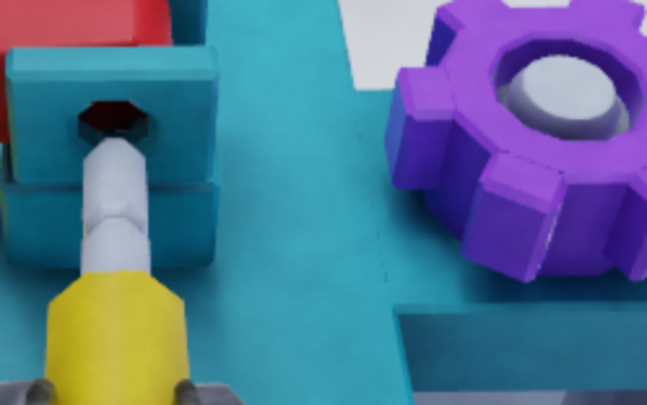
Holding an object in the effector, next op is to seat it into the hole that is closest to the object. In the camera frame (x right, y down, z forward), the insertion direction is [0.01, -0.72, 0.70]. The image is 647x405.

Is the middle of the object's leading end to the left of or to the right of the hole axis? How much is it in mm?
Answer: 0.2 mm right

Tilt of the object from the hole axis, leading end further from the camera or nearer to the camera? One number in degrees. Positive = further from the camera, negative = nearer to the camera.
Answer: +14

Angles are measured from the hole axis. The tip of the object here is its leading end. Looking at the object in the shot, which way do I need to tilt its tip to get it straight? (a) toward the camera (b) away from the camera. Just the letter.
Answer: a

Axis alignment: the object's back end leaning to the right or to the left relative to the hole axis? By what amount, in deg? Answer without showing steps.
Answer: 0°
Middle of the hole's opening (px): (113, 132)
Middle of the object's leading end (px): (114, 152)
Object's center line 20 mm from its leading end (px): (115, 244)
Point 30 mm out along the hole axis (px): (112, 315)
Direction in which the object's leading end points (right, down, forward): [0.01, -0.52, 0.85]
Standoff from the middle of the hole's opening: 3.6 mm
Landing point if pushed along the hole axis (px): (114, 133)
